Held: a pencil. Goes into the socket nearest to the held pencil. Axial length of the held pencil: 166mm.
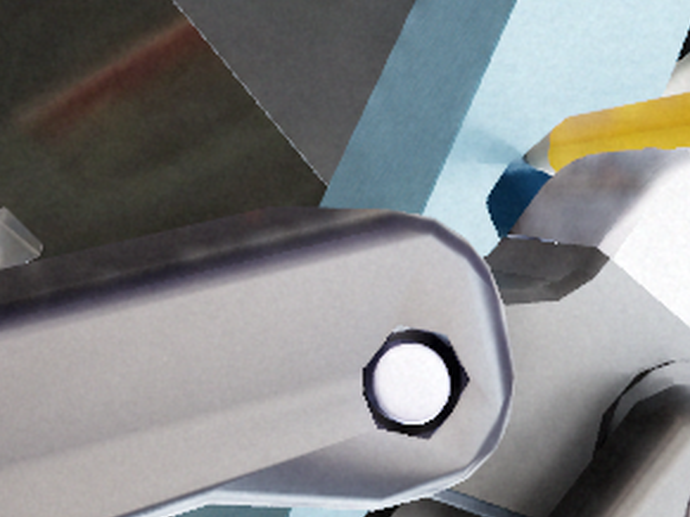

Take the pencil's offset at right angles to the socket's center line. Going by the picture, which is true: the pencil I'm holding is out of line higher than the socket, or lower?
higher
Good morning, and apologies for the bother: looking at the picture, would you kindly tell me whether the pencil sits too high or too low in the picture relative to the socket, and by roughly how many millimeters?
Too high, by 5.8 mm
